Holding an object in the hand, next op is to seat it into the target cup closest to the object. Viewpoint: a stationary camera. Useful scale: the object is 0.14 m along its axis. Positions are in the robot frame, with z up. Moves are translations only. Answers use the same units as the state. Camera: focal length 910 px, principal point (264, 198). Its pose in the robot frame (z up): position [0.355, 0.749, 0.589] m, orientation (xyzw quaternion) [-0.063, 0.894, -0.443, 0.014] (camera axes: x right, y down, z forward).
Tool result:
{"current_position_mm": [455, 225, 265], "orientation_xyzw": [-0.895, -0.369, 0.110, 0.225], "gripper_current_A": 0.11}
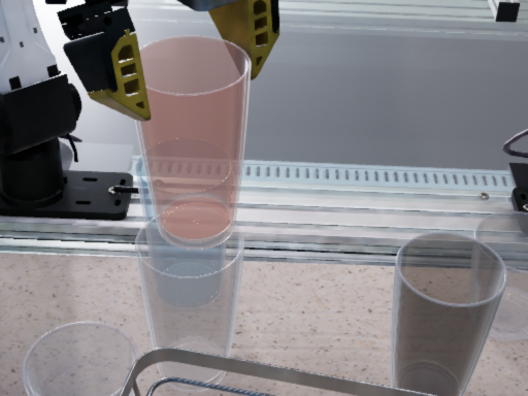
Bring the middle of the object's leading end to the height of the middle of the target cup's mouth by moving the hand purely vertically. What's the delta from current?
[0, 0, -9]

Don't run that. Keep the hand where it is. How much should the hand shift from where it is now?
[0, 0, 0]

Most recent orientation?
[-0.895, -0.369, 0.110, 0.225]
